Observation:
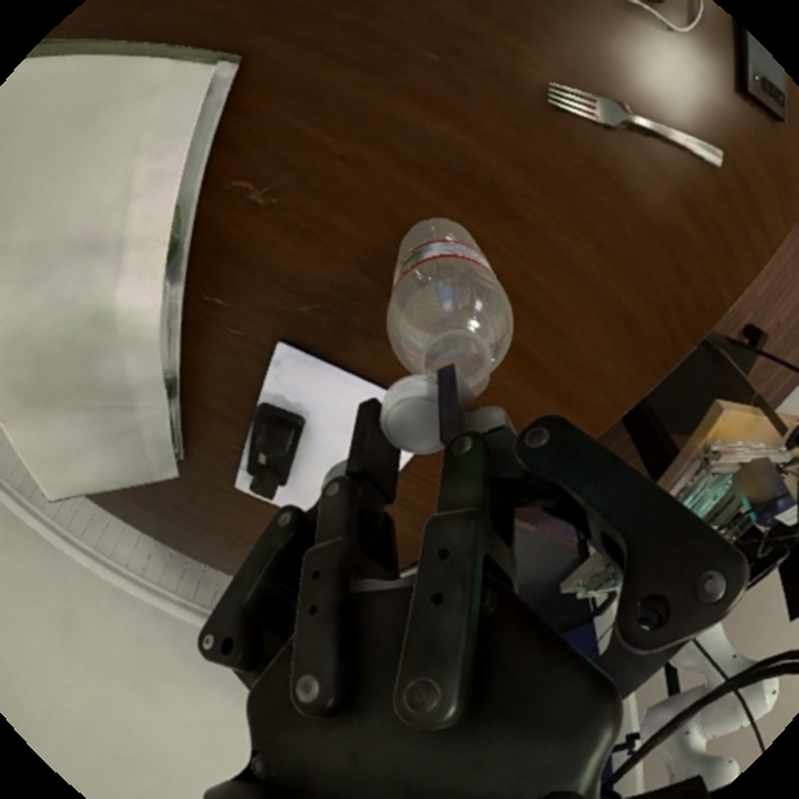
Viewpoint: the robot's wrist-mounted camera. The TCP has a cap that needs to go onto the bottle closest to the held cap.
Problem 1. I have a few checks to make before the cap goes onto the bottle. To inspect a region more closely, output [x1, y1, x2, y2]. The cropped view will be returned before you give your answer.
[280, 280, 510, 510]
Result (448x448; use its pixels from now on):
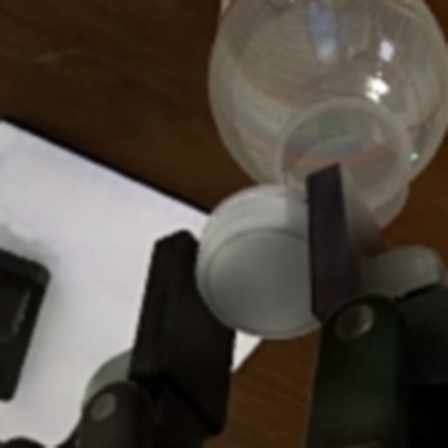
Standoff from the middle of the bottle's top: 8.0 mm
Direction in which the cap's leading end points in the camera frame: [0.12, -0.53, 0.84]
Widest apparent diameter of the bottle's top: 124 px
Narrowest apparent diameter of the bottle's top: 102 px
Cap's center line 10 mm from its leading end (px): (271, 279)
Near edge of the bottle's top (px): (345, 135)
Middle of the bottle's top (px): (347, 190)
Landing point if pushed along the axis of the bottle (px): (274, 224)
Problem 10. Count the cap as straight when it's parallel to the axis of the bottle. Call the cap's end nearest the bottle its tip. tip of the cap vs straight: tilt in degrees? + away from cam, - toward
+6°
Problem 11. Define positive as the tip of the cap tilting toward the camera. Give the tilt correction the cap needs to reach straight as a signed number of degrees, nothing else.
6
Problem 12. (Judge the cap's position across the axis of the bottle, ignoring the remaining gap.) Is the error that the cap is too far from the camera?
Yes
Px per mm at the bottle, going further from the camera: 4.2
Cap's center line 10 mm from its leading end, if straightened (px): (274, 283)
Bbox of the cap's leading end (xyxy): [202, 183, 348, 307]
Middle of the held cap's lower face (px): (274, 249)
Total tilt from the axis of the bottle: 7°
